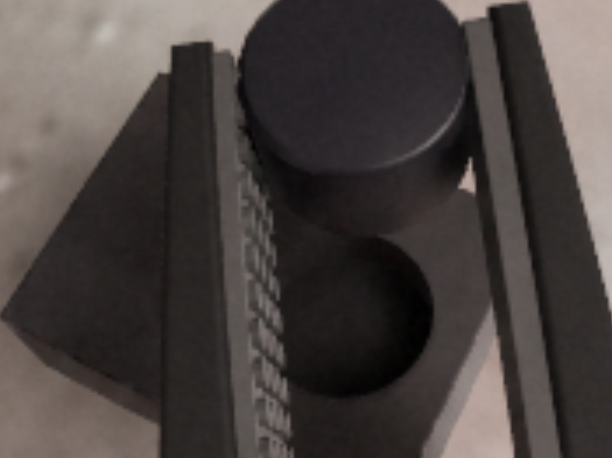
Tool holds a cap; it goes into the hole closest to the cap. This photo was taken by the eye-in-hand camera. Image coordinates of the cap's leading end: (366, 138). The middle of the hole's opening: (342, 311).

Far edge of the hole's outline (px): (327, 231)
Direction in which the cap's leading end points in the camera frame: [0.06, 0.56, 0.83]
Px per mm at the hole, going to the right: 6.8
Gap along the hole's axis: 35.7 mm
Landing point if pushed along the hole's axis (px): (383, 255)
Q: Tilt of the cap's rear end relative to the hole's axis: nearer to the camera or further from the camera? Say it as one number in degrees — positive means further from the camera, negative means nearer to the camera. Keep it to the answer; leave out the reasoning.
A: -4
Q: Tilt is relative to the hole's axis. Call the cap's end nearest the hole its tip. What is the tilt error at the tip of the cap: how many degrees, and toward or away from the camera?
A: 4° away from the camera
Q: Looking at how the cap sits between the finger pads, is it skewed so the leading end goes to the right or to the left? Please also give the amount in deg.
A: 0°
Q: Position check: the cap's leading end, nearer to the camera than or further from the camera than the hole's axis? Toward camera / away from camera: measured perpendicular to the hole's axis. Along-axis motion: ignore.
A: Further
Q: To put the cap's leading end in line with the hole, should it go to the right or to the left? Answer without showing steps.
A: Left
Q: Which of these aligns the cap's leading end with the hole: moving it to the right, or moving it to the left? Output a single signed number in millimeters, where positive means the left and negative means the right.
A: 7.5
